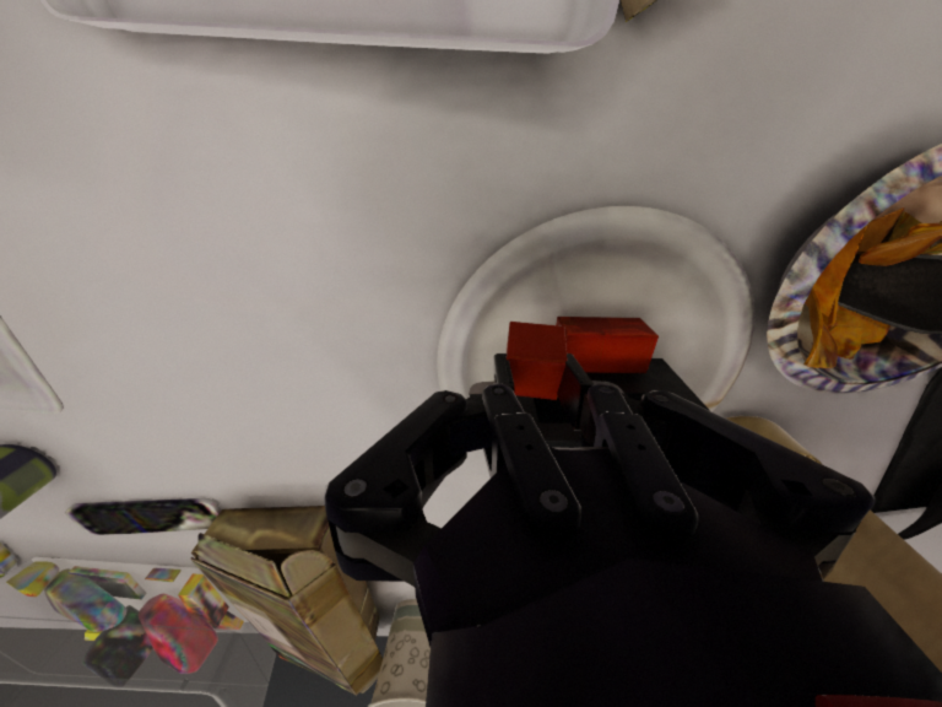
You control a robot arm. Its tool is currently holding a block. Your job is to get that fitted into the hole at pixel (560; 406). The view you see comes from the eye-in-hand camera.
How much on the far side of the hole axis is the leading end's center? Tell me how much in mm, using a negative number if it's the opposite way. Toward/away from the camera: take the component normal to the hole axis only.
-8.4
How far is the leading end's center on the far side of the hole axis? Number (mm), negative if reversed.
-8.4
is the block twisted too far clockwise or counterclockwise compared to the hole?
clockwise
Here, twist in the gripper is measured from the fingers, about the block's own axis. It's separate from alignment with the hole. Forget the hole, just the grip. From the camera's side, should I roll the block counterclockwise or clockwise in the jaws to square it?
counterclockwise
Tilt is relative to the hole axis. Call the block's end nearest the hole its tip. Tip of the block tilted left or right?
Left
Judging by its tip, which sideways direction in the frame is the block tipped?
Left
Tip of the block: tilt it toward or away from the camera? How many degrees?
Toward, 14.9°
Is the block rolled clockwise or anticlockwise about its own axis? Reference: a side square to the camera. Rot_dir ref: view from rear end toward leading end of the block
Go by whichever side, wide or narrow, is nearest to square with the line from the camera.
Anticlockwise
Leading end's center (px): x=529, y=377
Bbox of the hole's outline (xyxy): [531, 391, 592, 423]
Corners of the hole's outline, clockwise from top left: x=531, y=391, x=578, y=392, x=592, y=423, x=539, y=422
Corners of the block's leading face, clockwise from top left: x=505, y=357, x=554, y=362, x=556, y=400, x=502, y=394
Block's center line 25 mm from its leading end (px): x=536, y=346
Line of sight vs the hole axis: 51.8°
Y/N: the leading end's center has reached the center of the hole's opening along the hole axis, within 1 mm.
No
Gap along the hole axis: 23.2 mm
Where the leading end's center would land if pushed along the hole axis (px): x=526, y=409
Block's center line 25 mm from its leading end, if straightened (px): x=533, y=338
